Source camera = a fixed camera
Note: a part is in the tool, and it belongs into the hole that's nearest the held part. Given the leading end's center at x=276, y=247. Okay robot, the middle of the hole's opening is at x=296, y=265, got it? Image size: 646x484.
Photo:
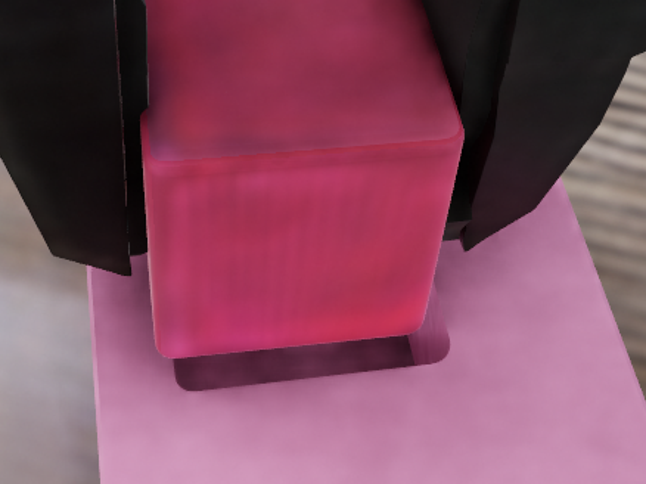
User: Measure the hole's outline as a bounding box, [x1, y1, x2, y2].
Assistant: [152, 156, 456, 392]
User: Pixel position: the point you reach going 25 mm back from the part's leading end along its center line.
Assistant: x=284, y=79
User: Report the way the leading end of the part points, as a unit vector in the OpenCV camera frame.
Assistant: [-0.04, 0.60, 0.80]
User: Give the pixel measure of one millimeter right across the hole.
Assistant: 8.3
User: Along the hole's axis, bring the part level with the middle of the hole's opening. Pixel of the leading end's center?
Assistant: x=274, y=276
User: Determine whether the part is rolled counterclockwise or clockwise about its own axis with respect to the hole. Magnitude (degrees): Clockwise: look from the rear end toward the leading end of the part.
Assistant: Clockwise, 1°
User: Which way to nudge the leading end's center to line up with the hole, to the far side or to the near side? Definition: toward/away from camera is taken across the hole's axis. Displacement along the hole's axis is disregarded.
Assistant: Far side
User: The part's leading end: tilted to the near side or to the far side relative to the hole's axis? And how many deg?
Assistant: Near side, 1°
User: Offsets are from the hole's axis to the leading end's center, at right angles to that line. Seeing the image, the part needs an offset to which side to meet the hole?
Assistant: The right
